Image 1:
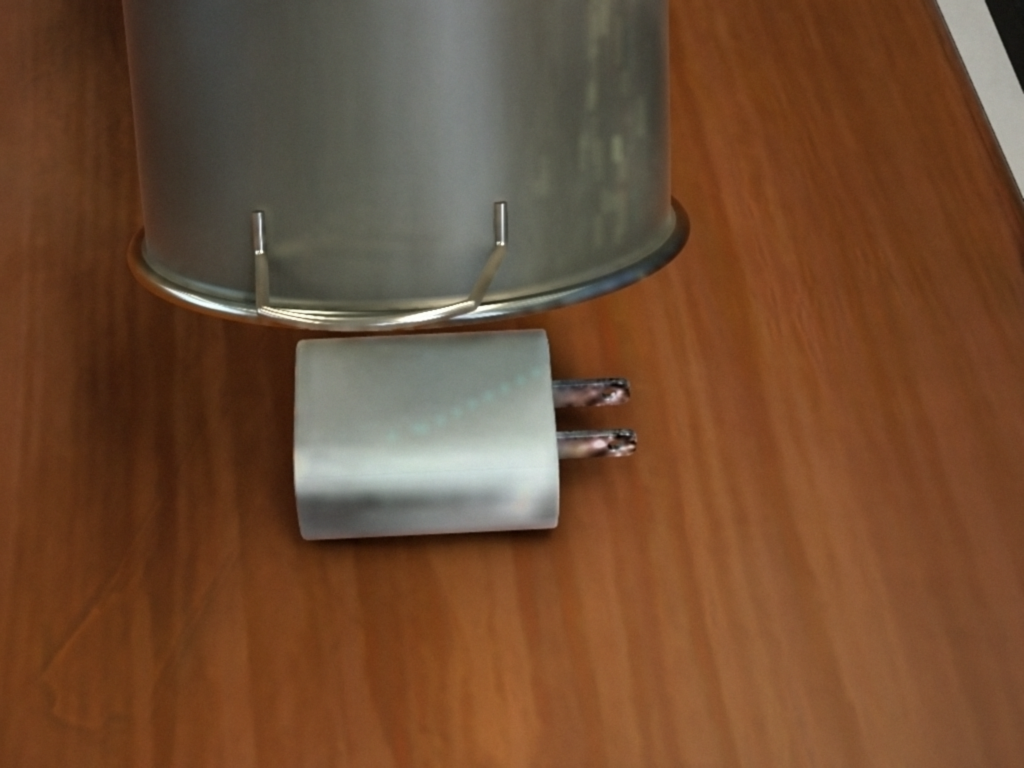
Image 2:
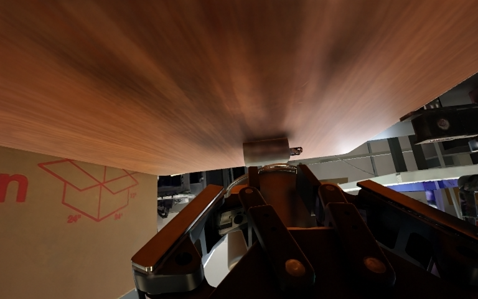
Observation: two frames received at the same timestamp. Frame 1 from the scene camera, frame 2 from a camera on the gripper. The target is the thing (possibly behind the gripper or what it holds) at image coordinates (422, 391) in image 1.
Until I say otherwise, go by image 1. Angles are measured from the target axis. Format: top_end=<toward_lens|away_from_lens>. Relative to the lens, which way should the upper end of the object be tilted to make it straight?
top_end=toward_lens

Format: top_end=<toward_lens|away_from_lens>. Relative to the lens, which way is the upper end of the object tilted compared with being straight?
top_end=away_from_lens

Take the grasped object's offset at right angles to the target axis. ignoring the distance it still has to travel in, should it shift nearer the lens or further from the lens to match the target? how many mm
nearer the lens, 4.6 mm

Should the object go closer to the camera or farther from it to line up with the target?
Closer
